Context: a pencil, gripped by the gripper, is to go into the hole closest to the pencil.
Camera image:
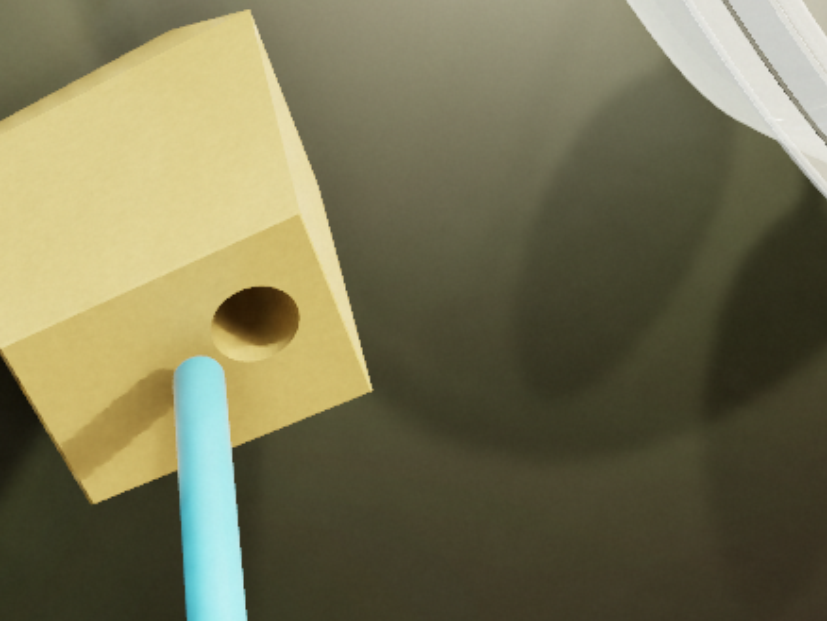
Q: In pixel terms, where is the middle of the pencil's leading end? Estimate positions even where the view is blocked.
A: (198,374)
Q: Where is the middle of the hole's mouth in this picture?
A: (254,324)
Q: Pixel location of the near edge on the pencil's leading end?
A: (193,353)
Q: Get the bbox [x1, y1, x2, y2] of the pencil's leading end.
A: [172, 352, 224, 395]
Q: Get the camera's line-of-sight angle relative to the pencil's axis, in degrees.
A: 37 deg
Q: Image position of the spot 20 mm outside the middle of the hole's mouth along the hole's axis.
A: (273,415)
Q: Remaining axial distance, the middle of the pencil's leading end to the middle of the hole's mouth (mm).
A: 3.3 mm
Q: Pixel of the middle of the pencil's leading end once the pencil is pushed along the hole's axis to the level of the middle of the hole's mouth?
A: (195,359)
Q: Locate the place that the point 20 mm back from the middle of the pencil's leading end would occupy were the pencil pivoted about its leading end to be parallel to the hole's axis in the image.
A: (214,466)
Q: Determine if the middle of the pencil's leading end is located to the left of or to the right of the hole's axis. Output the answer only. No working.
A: Left
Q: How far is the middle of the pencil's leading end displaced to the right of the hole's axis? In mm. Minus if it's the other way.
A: -8.9
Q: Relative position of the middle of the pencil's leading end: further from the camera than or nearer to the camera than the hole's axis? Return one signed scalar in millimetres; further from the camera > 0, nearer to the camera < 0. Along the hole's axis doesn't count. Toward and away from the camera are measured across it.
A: 3.4
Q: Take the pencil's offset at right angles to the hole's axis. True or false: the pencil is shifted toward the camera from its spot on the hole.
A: False
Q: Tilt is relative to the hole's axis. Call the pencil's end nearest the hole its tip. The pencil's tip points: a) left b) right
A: b
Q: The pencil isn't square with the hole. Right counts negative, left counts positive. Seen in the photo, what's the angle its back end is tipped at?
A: 3°
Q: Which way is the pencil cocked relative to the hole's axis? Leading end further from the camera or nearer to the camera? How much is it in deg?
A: Further, 1 deg
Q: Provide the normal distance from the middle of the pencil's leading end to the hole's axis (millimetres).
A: 9.6 mm
